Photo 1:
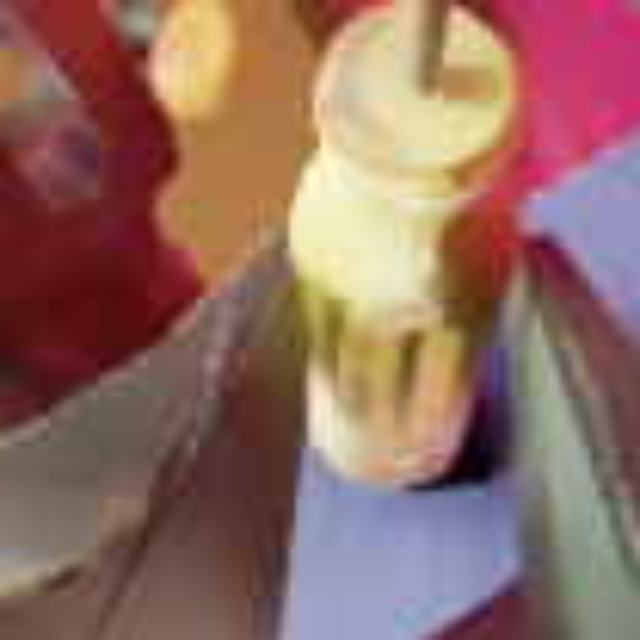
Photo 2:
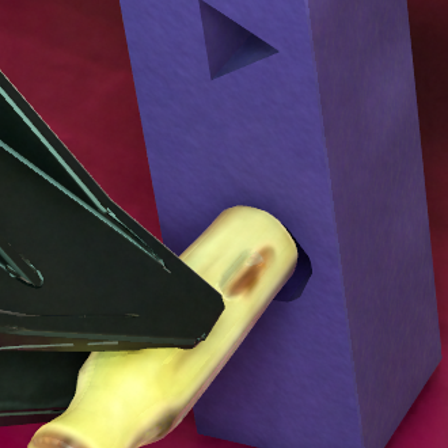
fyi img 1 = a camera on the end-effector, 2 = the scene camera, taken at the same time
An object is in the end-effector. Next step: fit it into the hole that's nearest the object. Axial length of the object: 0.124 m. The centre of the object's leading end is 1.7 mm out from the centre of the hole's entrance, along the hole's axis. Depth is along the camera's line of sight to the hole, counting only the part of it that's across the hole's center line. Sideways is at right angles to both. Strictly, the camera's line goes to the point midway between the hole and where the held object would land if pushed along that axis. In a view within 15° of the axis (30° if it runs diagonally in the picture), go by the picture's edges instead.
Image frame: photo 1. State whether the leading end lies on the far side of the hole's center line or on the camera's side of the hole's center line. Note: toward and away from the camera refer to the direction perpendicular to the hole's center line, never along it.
camera's side
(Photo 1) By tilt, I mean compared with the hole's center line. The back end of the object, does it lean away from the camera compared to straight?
No
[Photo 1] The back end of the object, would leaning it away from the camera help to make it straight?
Yes
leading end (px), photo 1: x=388, y=418
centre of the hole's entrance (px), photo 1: x=438, y=406
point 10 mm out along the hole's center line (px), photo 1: x=436, y=368
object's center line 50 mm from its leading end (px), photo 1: x=410, y=193
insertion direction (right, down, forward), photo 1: [-0.01, 0.58, 0.82]
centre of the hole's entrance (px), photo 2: x=261, y=257
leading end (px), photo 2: x=260, y=239
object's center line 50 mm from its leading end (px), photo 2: x=115, y=410
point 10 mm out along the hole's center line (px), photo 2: x=238, y=288
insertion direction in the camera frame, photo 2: [0.41, -0.60, 0.69]
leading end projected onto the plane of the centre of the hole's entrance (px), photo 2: x=264, y=234
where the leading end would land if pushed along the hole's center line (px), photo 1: x=389, y=424
